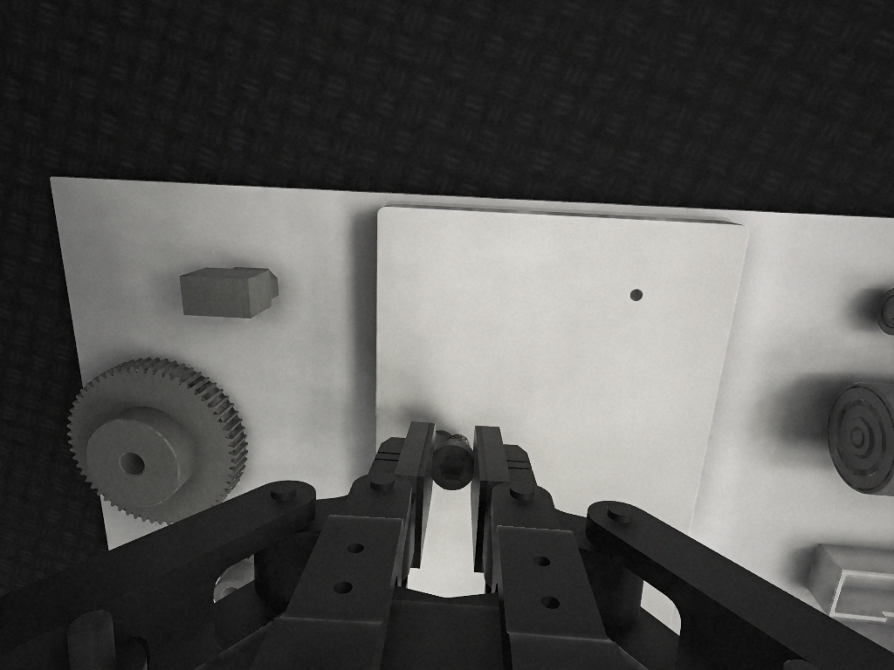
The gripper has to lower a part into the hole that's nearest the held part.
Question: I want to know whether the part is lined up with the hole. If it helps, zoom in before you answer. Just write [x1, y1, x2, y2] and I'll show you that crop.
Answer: [390, 400, 510, 520]
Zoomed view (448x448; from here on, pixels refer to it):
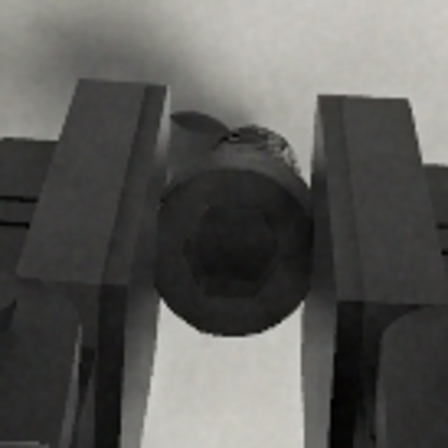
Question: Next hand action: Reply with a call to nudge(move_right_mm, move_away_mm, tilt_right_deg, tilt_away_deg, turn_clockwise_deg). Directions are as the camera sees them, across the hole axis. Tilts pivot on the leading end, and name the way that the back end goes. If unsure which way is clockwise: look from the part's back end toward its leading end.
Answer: nudge(-5.5, 2.2, 2, 16, 0)
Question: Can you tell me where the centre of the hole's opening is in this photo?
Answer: [189, 159]
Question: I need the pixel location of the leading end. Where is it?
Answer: [252, 172]
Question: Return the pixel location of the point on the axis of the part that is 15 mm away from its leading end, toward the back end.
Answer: [242, 212]
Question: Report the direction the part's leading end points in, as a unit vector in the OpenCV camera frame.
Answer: [0.07, -0.01, 1.00]
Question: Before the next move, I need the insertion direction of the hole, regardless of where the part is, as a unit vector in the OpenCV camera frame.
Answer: [0.10, -0.28, 0.95]
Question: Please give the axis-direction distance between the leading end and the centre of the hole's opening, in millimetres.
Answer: 4.0
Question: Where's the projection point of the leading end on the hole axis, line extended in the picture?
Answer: [184, 181]
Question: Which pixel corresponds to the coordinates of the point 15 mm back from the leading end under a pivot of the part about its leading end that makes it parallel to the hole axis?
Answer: [237, 263]
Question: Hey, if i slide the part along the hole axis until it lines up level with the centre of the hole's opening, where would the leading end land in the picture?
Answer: [255, 150]
